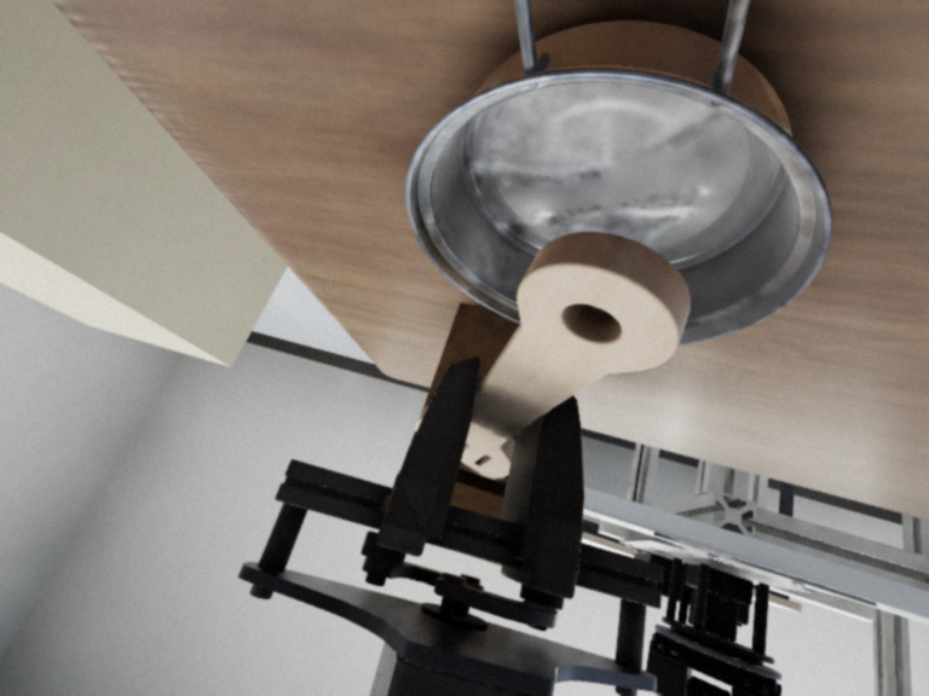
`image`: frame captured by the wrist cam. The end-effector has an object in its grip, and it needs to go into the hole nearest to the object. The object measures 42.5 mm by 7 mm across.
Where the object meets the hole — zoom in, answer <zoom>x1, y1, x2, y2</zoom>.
<zoom>320, 250, 600, 530</zoom>
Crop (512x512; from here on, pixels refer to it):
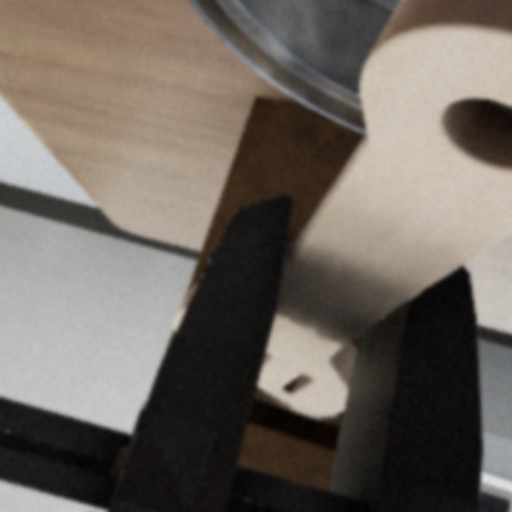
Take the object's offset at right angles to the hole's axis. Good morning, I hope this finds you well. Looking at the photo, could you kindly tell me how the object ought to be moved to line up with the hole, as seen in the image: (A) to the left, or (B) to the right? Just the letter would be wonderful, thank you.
B
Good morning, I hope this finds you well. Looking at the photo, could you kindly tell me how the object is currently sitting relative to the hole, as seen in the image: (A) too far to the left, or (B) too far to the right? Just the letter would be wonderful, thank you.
A
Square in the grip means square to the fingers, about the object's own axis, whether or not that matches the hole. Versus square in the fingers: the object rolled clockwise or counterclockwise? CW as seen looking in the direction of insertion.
clockwise
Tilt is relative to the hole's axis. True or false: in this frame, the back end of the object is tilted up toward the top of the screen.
True
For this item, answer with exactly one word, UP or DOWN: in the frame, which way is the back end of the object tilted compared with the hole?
UP
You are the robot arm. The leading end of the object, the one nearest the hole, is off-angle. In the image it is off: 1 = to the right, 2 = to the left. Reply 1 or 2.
2
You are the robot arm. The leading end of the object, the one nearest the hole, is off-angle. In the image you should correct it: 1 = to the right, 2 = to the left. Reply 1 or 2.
1
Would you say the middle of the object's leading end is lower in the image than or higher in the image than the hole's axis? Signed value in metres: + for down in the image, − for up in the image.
-0.0109
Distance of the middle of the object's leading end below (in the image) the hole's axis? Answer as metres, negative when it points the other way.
-0.0109
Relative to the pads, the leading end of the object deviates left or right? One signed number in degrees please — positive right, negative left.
0
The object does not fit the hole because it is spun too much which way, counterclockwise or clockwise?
clockwise
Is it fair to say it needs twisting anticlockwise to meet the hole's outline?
Yes
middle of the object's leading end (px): (249, 366)
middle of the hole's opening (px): (274, 413)
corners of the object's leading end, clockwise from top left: (192, 317), (319, 390), (306, 415), (178, 341)
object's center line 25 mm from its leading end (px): (266, 348)
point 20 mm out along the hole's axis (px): (285, 407)
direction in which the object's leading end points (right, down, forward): [-0.17, 0.37, 0.91]
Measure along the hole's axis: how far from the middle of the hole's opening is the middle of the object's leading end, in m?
Unclear when looking along the axis: about 0.0000 to 0.0150 m. A side view would help.
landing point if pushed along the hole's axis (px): (247, 368)
